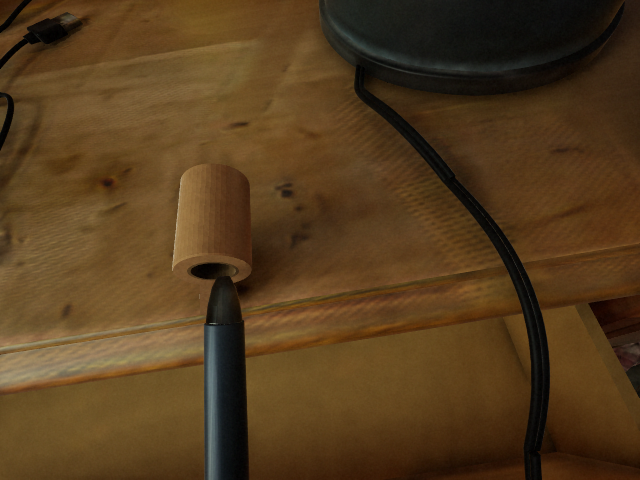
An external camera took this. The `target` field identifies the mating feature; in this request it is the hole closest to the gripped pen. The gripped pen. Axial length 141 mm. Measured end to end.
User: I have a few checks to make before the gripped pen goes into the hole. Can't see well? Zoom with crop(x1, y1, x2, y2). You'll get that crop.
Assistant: crop(100, 170, 350, 420)
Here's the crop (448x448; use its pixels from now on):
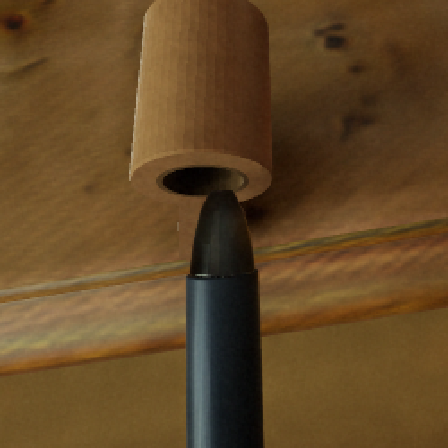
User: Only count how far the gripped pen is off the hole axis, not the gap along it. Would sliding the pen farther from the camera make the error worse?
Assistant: No
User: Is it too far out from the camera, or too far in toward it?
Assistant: Too far in toward the camera, 3 mm.
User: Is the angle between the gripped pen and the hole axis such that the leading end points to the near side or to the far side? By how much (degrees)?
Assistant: 15° to the near side
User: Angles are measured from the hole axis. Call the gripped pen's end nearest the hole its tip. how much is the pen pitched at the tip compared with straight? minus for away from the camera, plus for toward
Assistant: +15°
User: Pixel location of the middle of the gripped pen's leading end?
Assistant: (221, 188)
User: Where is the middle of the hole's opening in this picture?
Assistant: (203, 182)
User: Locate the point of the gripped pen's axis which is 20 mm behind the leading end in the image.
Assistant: (223, 328)
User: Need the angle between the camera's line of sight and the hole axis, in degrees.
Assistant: 66
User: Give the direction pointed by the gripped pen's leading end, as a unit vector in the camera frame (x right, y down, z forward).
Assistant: [-0.08, -0.97, 0.22]
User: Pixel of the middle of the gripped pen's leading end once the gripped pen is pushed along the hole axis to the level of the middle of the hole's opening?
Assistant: (221, 173)
